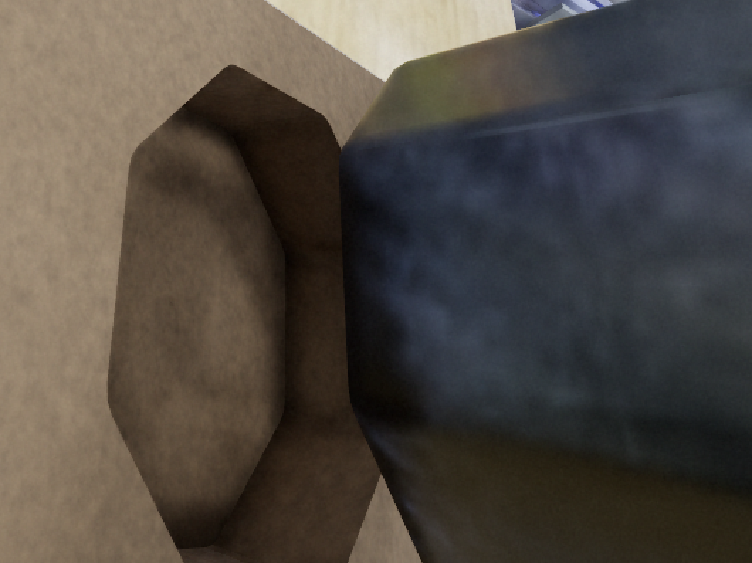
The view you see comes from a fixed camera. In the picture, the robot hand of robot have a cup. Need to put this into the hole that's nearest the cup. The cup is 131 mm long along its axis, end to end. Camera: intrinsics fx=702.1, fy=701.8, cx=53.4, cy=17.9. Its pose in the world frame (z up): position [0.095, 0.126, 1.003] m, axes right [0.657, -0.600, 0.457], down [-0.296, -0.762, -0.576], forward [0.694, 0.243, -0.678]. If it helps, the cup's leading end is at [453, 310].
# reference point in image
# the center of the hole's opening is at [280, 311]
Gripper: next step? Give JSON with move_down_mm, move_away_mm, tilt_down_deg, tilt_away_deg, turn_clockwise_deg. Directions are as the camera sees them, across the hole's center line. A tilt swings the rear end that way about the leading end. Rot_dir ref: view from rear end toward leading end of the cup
{"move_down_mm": 1.4, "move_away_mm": -4.7, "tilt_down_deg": 1, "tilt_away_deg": -1, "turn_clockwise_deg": 0}
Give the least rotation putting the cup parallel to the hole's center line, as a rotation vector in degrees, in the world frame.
[0, -1, 0]
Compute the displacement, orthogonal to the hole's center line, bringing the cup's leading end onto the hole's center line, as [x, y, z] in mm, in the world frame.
[-4.7, 1.4, 0.6]
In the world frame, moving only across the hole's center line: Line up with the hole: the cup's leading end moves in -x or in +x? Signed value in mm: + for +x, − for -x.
-4.7
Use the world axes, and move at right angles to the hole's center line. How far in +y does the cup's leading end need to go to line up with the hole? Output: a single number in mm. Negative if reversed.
1.4
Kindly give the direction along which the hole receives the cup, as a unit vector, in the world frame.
[0.00, 0.39, -0.92]
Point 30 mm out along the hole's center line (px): [567, 333]
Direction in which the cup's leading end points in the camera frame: [-0.67, 0.24, 0.70]
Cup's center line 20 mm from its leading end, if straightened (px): [692, 325]
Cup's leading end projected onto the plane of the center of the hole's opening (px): [300, 300]
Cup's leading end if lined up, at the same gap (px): [436, 323]
